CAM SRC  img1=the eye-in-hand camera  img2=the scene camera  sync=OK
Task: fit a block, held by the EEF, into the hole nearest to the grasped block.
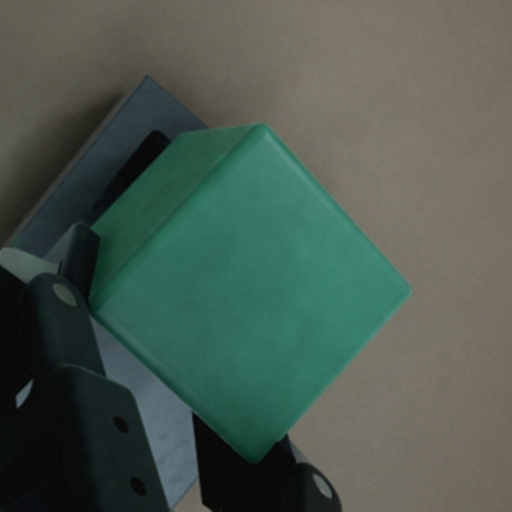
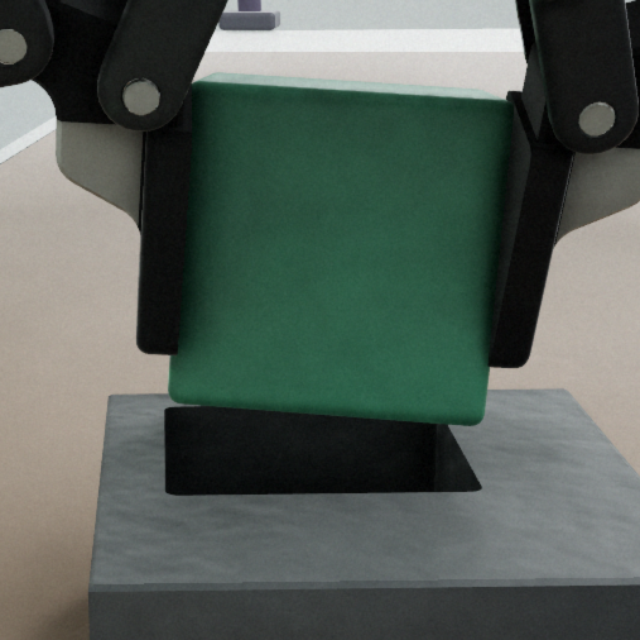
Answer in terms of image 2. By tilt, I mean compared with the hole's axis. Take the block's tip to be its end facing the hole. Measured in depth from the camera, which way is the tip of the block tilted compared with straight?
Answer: Toward the camera

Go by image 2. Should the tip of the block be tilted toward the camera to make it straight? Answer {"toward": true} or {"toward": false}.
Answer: {"toward": false}

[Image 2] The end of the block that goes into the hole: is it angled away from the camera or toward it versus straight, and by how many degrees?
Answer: Toward the camera, 4°

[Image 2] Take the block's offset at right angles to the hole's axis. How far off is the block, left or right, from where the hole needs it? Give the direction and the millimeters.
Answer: 2.0 mm right

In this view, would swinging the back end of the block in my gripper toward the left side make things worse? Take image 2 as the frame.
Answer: No

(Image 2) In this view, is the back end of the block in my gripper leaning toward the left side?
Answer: No

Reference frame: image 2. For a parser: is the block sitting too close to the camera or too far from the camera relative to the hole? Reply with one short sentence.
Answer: It is too far from the camera.

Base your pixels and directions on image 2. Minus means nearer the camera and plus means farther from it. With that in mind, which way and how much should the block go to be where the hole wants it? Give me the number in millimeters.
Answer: -0.6 mm

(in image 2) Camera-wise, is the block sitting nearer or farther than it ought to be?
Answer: farther
